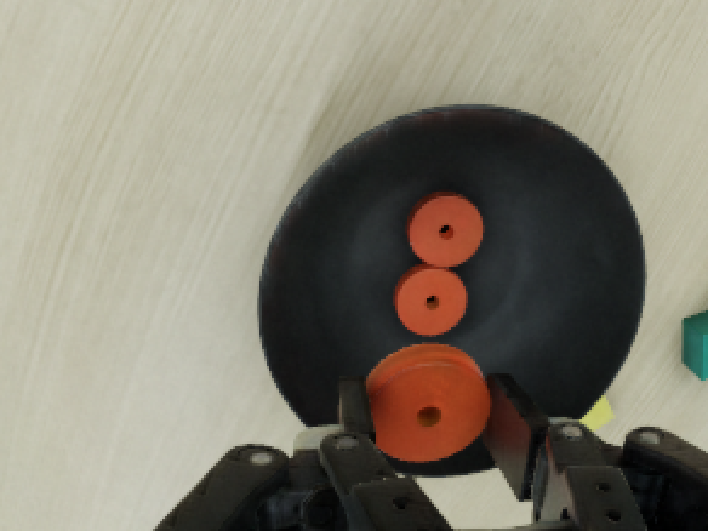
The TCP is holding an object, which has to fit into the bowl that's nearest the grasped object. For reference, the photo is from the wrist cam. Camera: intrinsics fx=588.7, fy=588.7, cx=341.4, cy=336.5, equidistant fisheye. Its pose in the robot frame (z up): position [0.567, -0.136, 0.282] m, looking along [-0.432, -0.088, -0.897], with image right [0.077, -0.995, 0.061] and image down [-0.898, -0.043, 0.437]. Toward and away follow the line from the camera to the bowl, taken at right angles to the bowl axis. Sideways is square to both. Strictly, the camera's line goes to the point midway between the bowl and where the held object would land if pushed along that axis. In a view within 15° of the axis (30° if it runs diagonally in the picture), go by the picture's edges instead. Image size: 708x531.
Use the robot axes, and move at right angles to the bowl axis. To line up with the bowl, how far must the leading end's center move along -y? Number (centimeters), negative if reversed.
3.22
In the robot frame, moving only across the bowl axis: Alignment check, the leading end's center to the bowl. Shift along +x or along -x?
-x
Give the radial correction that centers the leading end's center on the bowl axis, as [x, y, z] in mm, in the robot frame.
[-3.1, -32.2, 0.0]
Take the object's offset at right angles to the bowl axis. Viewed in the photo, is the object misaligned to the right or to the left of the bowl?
Left
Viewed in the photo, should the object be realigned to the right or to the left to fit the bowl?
Right
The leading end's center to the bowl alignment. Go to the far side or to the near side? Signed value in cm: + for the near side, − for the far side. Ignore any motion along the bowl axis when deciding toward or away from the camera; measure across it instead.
-1.97
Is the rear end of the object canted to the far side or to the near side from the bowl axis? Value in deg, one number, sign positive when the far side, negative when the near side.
4.5
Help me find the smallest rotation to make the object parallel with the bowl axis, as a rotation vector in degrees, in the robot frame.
[0, 5, 0]
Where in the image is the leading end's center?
[423, 394]
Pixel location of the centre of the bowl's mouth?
[467, 315]
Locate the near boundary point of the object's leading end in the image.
[397, 348]
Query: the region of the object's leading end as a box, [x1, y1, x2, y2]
[361, 341, 482, 441]
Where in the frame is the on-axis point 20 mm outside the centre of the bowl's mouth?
[480, 337]
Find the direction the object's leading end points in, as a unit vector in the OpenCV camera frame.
[-0.06, -0.52, 0.85]
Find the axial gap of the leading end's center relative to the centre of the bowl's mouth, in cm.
6.85
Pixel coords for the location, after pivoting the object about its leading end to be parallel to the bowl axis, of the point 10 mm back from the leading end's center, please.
[429, 413]
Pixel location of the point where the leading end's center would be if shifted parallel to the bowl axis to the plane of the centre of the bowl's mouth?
[391, 304]
